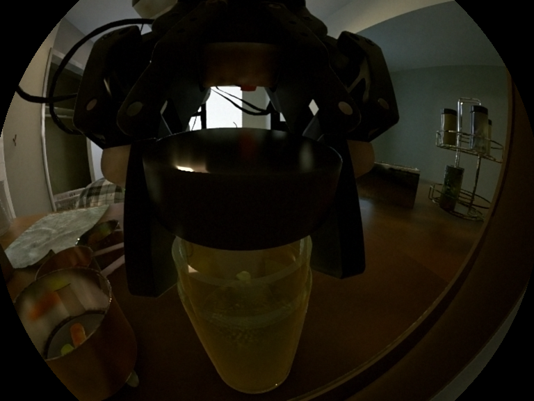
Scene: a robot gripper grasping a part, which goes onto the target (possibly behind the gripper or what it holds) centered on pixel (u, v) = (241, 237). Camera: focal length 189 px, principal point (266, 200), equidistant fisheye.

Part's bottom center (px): (241, 187)
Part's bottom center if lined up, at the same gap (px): (238, 188)
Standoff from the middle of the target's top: 14.0 mm
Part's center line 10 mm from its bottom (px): (242, 148)
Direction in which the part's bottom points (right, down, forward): [-0.08, 0.87, 0.49]
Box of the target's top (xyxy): [171, 211, 312, 285]
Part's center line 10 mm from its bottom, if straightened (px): (240, 147)
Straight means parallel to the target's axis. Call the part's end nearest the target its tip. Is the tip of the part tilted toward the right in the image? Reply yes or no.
no
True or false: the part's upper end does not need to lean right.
true
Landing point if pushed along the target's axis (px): (243, 236)
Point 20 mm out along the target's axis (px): (237, 163)
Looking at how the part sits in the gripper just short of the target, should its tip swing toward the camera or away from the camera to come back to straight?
Its tip should swing 11.0° toward the camera.
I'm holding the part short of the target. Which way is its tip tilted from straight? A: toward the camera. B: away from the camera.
B
